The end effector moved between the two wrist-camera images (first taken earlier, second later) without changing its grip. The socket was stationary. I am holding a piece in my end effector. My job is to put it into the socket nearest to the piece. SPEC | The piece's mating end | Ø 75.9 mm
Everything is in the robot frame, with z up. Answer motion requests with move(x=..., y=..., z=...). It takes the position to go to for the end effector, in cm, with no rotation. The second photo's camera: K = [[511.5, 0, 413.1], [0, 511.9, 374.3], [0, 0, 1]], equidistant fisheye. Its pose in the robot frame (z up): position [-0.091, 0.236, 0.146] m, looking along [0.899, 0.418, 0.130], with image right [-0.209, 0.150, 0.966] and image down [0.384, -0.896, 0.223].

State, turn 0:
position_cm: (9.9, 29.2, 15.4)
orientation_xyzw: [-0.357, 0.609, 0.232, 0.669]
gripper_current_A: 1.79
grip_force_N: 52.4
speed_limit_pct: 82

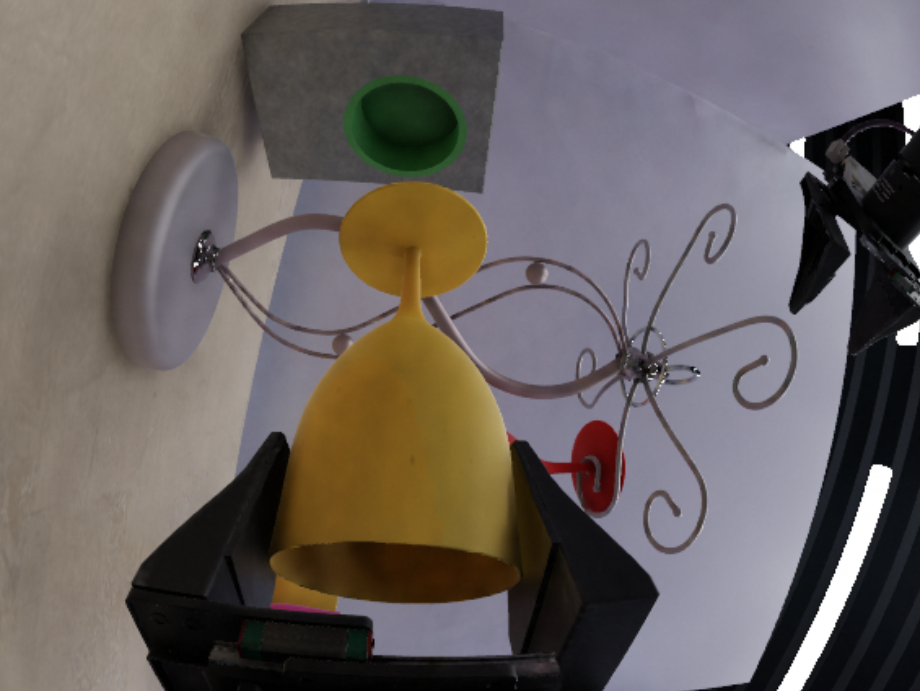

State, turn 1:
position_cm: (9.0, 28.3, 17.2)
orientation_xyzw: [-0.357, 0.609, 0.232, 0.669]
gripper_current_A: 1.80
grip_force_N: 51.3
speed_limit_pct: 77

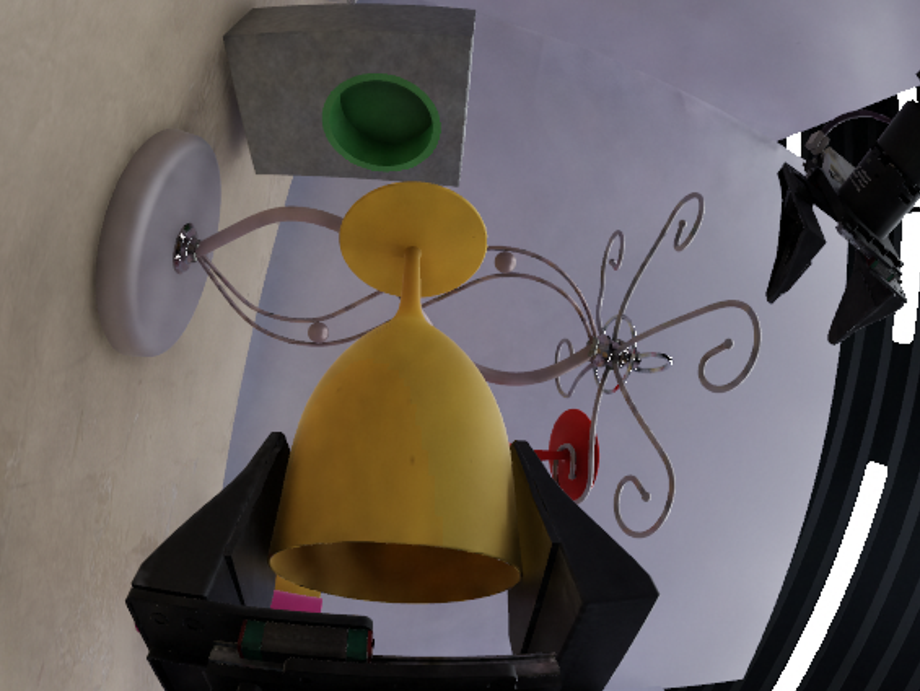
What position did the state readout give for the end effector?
(9.0, 28.3, 17.2)
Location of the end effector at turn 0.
(9.9, 29.2, 15.4)
